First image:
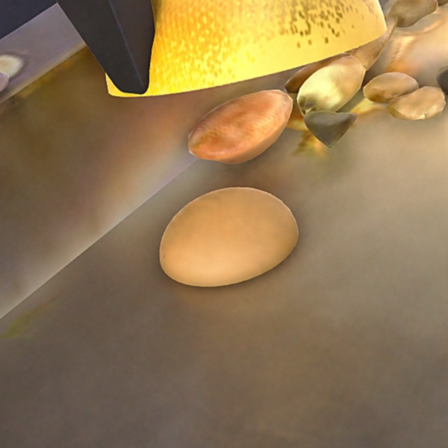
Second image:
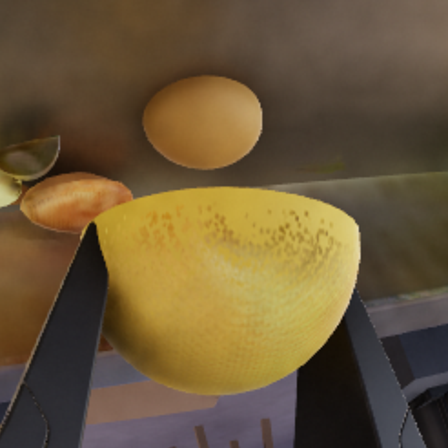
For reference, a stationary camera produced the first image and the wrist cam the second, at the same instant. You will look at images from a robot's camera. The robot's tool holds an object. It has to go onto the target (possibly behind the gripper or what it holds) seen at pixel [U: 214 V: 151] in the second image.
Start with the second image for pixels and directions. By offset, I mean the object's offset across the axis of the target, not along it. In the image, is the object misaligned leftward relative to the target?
Yes
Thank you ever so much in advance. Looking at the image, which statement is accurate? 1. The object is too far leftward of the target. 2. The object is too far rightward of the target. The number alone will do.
1
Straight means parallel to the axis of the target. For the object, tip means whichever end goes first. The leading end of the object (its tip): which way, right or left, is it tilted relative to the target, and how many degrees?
Right, 17°
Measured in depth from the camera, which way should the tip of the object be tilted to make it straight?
Away from the camera
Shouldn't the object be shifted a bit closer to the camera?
No
